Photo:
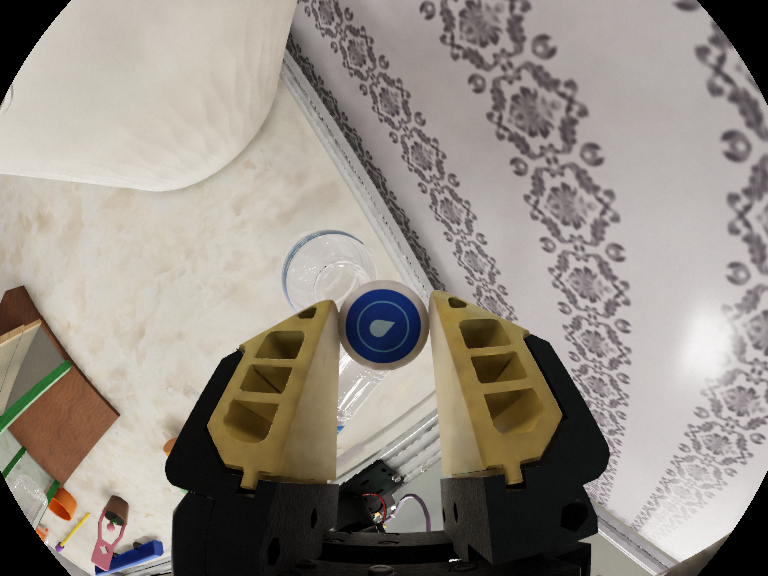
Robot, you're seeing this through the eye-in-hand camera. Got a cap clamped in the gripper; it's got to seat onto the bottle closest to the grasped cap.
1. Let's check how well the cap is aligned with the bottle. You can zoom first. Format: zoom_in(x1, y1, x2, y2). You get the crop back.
zoom_in(270, 240, 440, 410)
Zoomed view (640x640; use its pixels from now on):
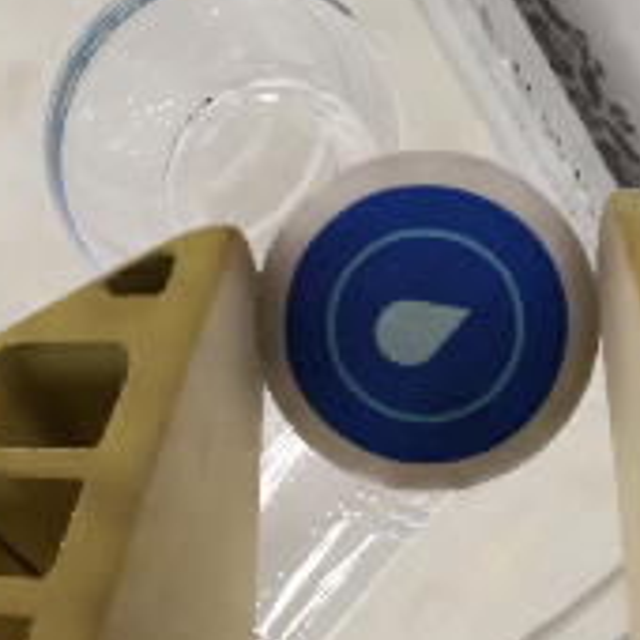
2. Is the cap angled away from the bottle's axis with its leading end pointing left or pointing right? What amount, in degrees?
Right, 22°
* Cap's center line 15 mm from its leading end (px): (425, 326)
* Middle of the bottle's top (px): (298, 208)
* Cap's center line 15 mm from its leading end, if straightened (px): (491, 353)
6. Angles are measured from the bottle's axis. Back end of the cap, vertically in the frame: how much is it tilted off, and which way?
10°, up
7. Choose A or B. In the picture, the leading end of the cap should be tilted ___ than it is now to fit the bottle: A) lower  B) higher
B
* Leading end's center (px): (431, 304)
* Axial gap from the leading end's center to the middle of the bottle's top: 37 mm
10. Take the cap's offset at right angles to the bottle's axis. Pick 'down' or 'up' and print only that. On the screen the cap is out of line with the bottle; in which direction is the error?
down
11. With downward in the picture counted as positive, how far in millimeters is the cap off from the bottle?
+2 mm
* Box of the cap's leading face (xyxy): [276, 147, 587, 455]
